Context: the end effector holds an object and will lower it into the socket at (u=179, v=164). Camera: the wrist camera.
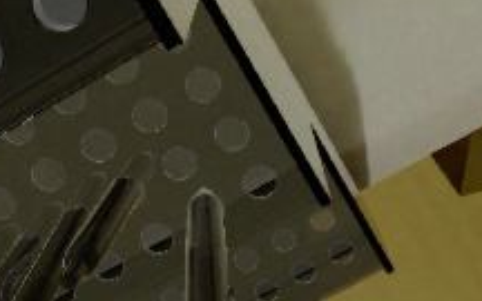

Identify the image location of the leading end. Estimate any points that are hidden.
(204, 193)

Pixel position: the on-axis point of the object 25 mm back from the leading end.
(205, 221)

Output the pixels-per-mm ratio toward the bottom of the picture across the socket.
2.9

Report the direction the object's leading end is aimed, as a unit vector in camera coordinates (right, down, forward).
[0.01, -0.36, 0.93]

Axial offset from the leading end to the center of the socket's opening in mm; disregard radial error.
Can't tell exactly from nearly end-on: roughly 23 to 60 mm. A side view would help.

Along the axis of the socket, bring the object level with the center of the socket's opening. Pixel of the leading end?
(208, 162)

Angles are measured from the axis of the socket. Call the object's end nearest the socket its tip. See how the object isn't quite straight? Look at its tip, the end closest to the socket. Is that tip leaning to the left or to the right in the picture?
Left

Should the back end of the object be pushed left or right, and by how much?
Left, 2°

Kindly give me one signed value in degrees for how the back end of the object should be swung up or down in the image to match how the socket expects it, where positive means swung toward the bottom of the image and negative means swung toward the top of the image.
-3°

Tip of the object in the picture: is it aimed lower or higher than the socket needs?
higher

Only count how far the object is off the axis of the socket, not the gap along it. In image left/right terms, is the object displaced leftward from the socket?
No

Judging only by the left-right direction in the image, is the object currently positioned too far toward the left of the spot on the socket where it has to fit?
No
